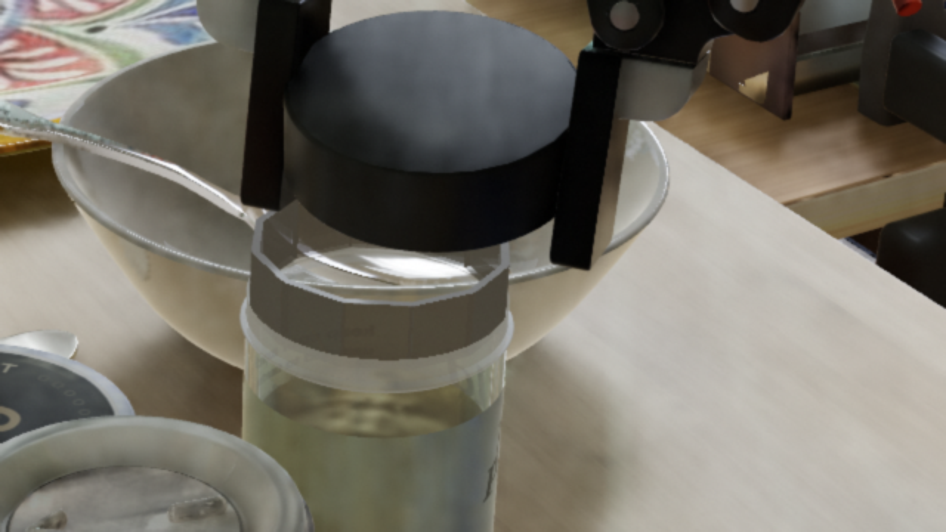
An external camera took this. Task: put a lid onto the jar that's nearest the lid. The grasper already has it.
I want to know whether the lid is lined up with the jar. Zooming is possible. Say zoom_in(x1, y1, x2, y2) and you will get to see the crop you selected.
zoom_in(210, 0, 740, 530)
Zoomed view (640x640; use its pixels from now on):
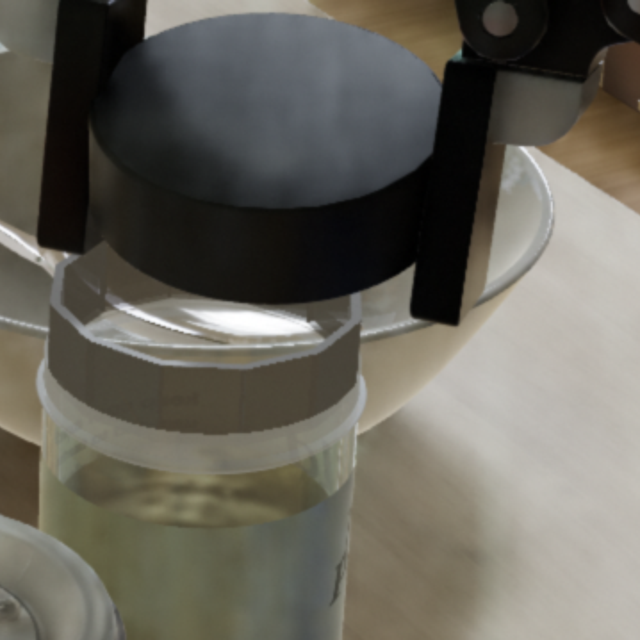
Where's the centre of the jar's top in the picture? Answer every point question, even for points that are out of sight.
(206, 292)
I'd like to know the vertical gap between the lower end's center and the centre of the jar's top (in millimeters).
13.5 mm
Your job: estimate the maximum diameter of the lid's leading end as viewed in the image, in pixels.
359 px
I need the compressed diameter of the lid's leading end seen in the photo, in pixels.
207 px
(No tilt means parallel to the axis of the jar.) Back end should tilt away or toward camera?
away
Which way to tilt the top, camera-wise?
Away from the camera.
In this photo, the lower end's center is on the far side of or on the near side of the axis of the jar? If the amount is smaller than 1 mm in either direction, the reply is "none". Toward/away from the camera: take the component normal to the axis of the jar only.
Far side
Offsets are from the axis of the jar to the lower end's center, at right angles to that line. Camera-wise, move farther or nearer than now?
Nearer
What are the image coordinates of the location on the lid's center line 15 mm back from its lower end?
(271, 108)
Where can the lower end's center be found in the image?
(269, 197)
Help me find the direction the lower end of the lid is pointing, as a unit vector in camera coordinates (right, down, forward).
[-0.03, 0.80, 0.60]
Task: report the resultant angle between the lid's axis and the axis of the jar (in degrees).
9 degrees
